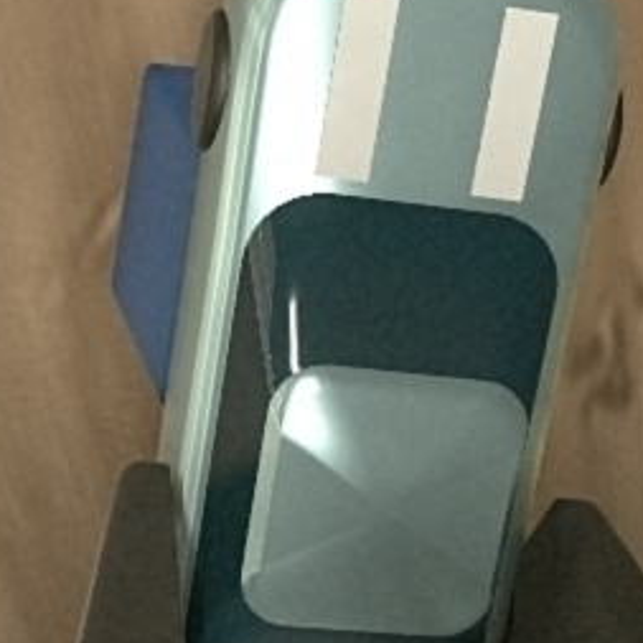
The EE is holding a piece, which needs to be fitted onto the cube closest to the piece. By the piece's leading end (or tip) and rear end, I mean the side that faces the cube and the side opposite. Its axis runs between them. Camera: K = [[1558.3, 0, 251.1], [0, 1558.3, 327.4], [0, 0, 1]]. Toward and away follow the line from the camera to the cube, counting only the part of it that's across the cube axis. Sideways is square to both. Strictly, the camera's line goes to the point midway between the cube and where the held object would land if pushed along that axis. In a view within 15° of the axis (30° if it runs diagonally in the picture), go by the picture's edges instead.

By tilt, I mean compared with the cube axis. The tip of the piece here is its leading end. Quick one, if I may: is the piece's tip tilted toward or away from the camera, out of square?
Away
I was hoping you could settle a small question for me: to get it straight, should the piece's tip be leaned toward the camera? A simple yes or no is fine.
Yes
